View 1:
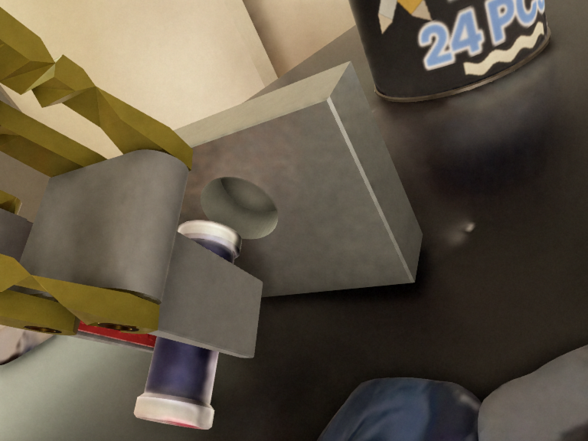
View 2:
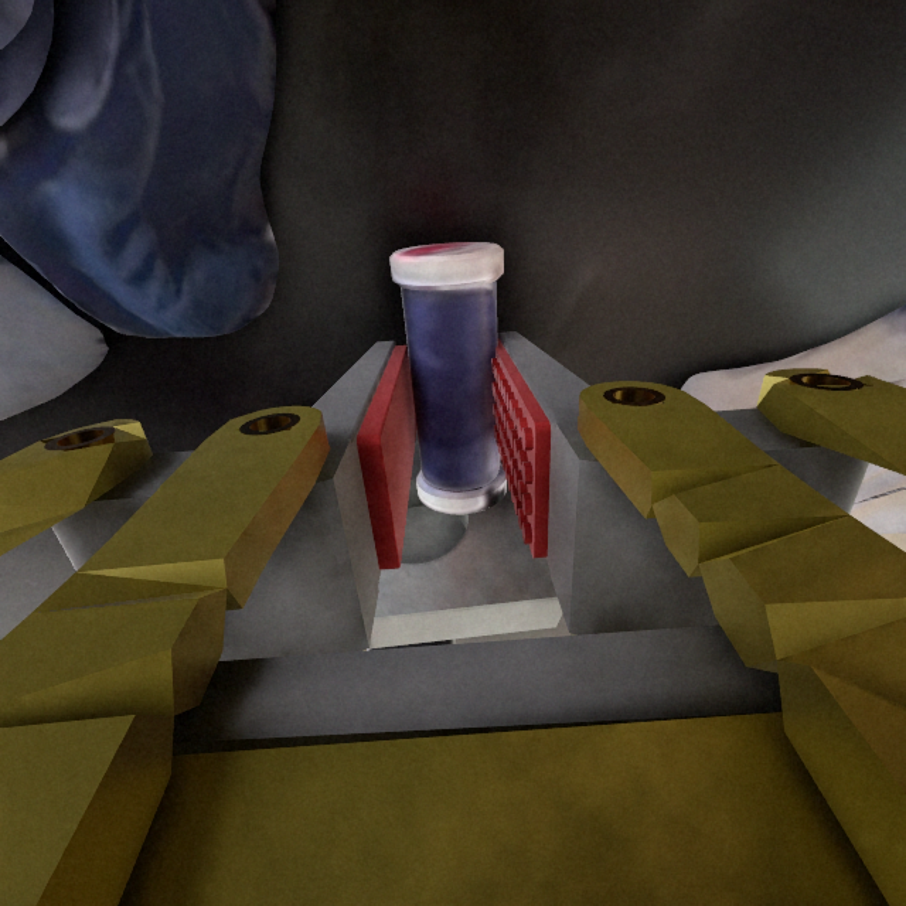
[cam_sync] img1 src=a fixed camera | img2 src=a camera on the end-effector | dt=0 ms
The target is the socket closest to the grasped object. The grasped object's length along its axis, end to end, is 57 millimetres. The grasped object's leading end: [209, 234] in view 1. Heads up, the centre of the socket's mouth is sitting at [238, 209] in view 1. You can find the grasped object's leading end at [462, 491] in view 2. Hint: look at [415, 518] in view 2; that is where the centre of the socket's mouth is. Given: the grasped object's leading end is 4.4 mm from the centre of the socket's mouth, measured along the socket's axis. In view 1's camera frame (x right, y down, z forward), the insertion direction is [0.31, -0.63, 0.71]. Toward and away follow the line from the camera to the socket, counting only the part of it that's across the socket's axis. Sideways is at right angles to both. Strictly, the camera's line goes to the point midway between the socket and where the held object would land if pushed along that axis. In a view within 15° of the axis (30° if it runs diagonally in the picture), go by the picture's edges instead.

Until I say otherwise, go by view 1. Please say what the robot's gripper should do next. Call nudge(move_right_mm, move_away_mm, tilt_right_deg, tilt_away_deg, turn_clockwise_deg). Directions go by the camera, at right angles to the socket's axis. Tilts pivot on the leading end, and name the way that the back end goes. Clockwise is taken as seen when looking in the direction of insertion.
nudge(3.2, -13.1, -17, -12, 0)
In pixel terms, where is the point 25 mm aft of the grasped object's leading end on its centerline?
[190, 306]
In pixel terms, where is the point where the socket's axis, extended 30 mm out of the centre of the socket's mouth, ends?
[194, 277]
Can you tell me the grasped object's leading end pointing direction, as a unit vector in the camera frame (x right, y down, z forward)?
[0.15, -0.86, 0.49]
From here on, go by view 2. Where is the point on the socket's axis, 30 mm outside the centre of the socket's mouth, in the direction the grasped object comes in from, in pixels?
[400, 448]
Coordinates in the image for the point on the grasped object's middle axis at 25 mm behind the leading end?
[456, 404]
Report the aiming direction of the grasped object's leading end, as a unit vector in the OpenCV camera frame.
[0.06, 0.85, 0.53]
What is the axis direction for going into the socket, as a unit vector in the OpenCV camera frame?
[0.04, 0.60, 0.80]
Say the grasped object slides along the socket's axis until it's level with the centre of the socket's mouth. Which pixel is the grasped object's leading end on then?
[462, 499]
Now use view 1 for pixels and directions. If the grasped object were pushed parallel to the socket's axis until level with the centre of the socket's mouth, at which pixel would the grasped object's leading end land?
[215, 225]
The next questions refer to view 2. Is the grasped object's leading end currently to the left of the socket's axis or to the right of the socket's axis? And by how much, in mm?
13.0 mm right
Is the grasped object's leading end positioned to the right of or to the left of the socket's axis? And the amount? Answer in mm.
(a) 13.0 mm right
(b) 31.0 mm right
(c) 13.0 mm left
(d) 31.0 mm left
a
